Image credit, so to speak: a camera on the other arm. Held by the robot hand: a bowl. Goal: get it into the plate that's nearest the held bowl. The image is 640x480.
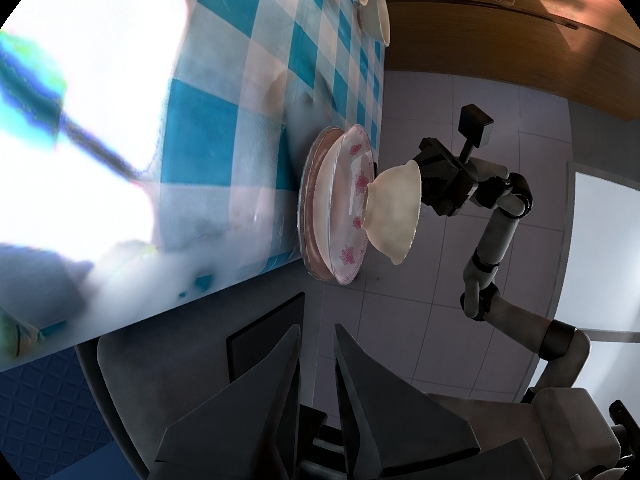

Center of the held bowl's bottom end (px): (364, 205)
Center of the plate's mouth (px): (357, 204)
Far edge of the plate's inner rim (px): (372, 206)
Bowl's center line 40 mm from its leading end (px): (400, 211)
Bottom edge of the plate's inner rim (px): (349, 278)
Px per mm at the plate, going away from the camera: 0.2
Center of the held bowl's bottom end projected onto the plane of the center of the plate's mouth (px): (355, 204)
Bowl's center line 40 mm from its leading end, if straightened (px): (401, 209)
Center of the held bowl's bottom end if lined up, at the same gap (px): (366, 205)

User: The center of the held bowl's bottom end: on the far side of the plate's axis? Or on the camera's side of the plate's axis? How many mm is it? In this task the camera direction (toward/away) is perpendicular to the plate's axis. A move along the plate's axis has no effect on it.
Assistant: Unclear from this view: probably between 23.0 mm to the camera's side and 5.0 mm to the camera's side. A closer look or another angle would help.

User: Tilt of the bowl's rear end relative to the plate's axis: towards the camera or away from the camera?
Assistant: Away

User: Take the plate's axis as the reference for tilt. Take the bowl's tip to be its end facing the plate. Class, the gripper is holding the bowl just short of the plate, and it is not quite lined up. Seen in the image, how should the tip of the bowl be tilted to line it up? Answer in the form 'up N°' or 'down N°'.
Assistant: down 3°

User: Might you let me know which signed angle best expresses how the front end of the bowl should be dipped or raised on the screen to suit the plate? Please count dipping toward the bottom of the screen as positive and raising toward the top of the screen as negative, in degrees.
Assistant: +3°
